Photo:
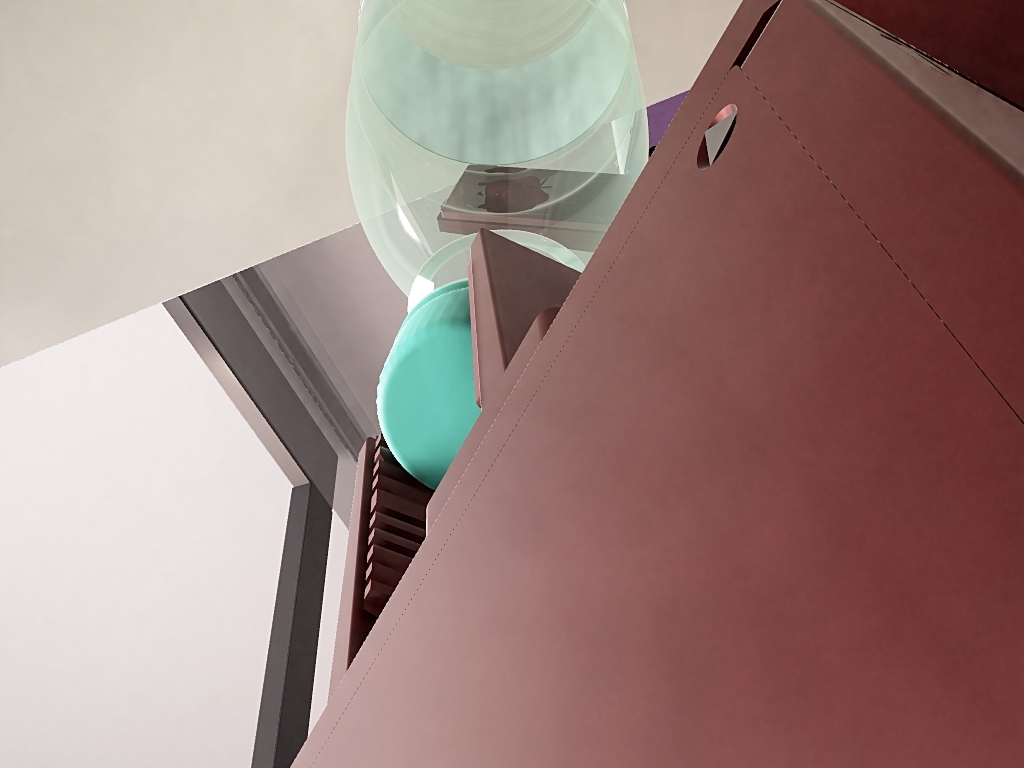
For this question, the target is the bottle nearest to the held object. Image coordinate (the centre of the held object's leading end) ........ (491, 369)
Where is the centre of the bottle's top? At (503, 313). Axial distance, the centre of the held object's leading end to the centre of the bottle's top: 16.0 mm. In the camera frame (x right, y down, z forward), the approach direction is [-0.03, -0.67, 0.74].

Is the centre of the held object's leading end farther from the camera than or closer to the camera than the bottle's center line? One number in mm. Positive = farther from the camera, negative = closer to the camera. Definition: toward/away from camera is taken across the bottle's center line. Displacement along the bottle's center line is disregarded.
-0.9

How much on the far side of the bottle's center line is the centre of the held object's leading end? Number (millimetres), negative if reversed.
-0.9

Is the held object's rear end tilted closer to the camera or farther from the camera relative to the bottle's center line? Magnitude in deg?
Closer, 17 deg

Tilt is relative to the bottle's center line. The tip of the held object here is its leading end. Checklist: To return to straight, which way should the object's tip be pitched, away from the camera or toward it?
The tip should be pitched 17° toward the camera.

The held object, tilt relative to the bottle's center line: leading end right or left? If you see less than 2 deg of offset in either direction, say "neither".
Right

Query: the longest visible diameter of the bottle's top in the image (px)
190 px

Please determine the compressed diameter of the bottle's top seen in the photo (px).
148 px

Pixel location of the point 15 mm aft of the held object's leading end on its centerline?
(478, 410)

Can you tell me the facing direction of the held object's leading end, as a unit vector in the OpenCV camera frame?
[0.12, -0.43, 0.90]

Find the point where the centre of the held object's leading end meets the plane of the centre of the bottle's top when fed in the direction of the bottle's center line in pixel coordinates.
(490, 309)
